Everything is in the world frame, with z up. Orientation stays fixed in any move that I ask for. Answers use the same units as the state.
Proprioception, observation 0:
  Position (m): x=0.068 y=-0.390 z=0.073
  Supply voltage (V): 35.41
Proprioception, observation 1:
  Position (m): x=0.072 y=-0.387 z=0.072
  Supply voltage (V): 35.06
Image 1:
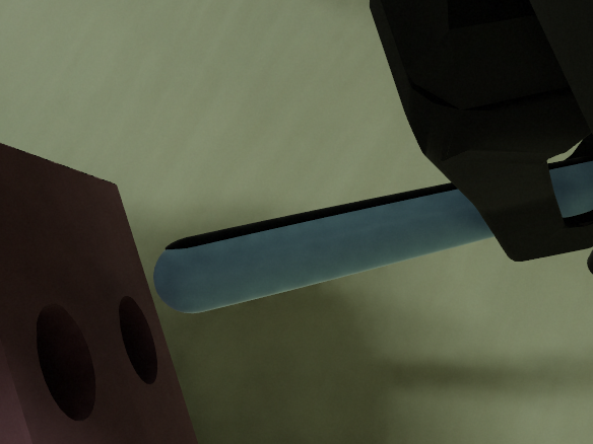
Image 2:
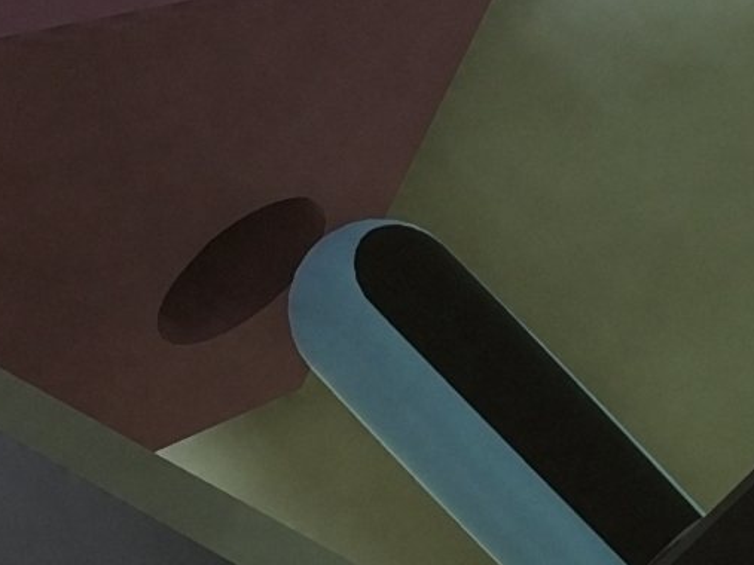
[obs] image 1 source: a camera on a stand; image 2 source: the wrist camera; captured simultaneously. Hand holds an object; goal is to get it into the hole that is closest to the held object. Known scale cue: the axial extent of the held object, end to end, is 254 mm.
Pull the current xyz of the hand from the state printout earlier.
x=0.072 y=-0.387 z=0.072
